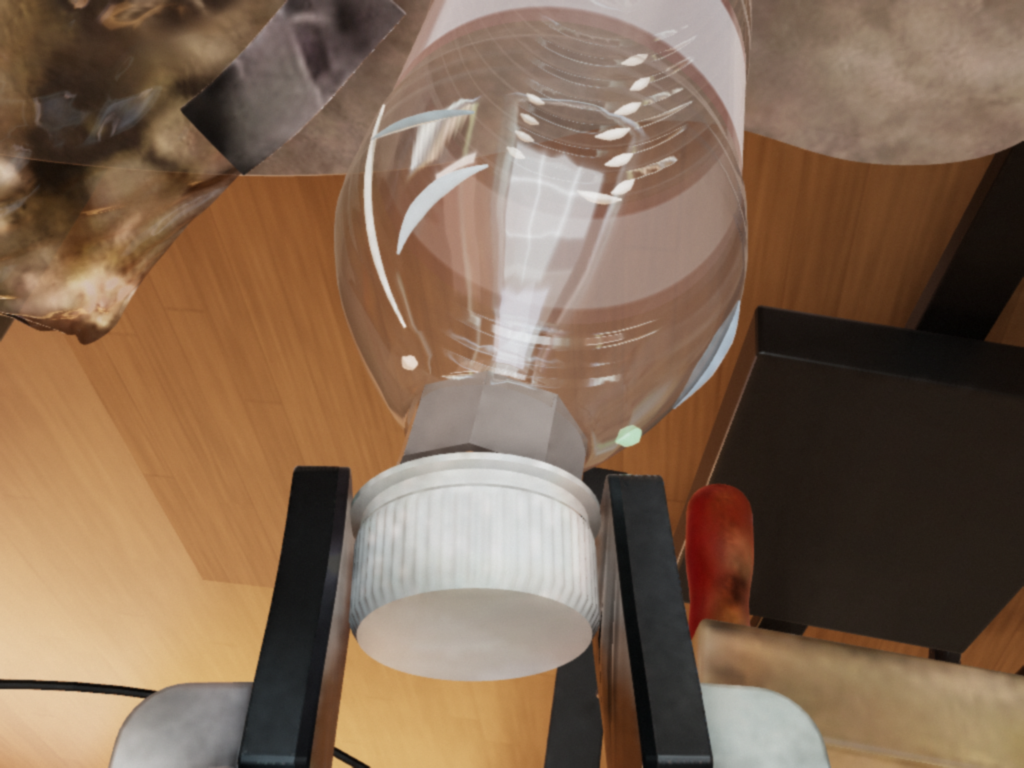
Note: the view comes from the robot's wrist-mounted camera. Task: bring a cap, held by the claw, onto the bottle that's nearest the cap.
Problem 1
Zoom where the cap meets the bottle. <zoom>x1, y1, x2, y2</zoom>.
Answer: <zoom>230, 280, 670, 720</zoom>
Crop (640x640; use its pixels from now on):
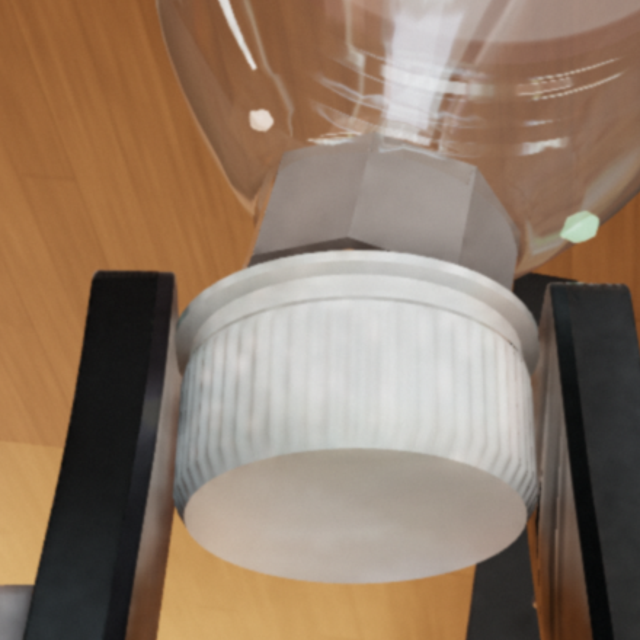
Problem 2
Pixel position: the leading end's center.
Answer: (357, 345)
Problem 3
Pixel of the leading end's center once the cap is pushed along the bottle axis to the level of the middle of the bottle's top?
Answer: (366, 306)
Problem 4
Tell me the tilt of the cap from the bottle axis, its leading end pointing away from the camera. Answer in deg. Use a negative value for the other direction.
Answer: -3
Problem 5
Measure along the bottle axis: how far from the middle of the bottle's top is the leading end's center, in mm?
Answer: 4 mm
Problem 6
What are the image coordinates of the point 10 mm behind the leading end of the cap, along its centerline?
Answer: (356, 455)
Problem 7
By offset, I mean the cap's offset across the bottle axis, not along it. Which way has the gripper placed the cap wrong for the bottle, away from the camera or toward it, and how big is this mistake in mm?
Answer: Toward the camera, 3 mm.
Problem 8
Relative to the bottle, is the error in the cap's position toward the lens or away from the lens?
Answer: Toward the lens
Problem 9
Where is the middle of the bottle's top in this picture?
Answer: (364, 325)
